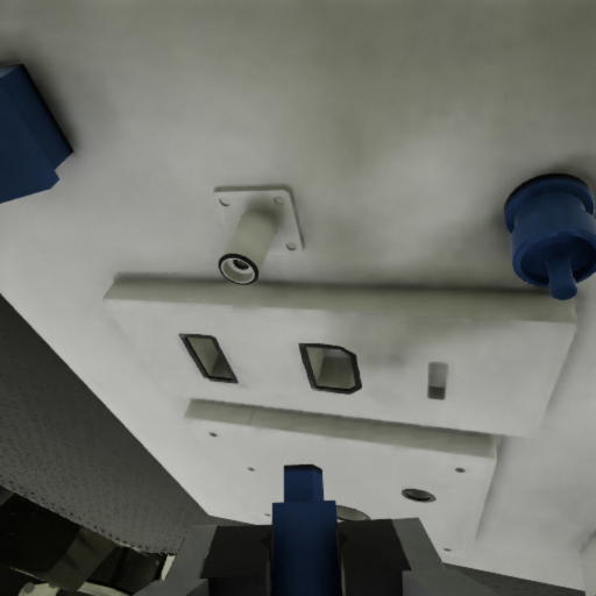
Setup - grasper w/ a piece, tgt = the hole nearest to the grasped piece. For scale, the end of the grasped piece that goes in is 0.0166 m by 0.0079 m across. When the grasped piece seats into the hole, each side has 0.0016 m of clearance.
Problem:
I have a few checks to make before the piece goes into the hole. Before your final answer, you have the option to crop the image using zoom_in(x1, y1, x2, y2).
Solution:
zoom_in(120, 246, 470, 596)
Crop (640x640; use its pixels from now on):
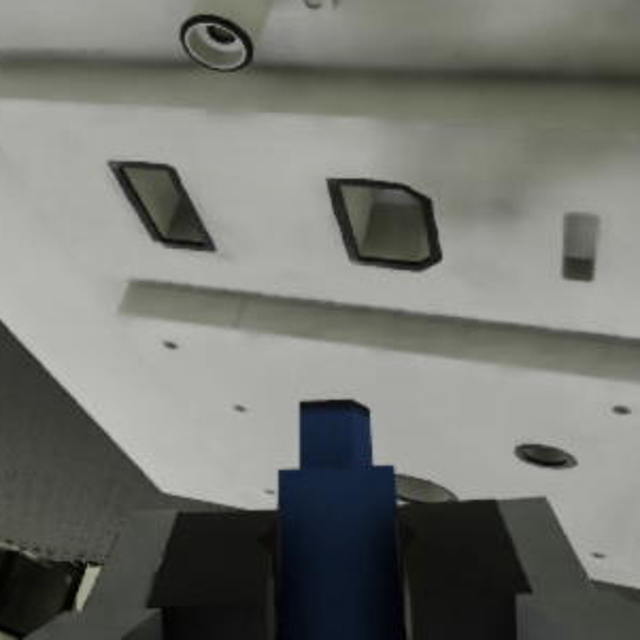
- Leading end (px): (336, 436)
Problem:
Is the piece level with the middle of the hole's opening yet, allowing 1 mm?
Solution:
No
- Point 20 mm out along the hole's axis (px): (359, 353)
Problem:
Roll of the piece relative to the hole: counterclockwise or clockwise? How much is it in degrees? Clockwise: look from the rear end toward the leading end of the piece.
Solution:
Clockwise, 8 deg
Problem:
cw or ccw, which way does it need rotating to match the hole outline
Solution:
ccw
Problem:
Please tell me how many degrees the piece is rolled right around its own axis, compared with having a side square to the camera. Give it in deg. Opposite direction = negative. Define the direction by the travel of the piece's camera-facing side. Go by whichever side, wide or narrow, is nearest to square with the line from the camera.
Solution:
-1
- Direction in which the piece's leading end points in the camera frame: [-0.02, -0.64, 0.77]
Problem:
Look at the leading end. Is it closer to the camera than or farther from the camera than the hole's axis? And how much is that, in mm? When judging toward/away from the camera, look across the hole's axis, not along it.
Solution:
Closer, 4 mm
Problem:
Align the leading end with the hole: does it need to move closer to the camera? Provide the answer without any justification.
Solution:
No
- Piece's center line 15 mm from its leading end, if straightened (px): (305, 575)
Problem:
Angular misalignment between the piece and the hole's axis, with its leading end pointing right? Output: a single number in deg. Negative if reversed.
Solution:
-14
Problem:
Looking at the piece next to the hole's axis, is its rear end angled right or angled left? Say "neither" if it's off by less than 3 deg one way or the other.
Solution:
Right
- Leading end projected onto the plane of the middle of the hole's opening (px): (386, 210)
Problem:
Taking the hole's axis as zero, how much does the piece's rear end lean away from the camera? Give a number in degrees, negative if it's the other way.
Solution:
-10
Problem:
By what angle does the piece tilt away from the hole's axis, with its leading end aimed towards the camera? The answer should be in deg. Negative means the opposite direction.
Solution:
-10
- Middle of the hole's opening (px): (386, 228)
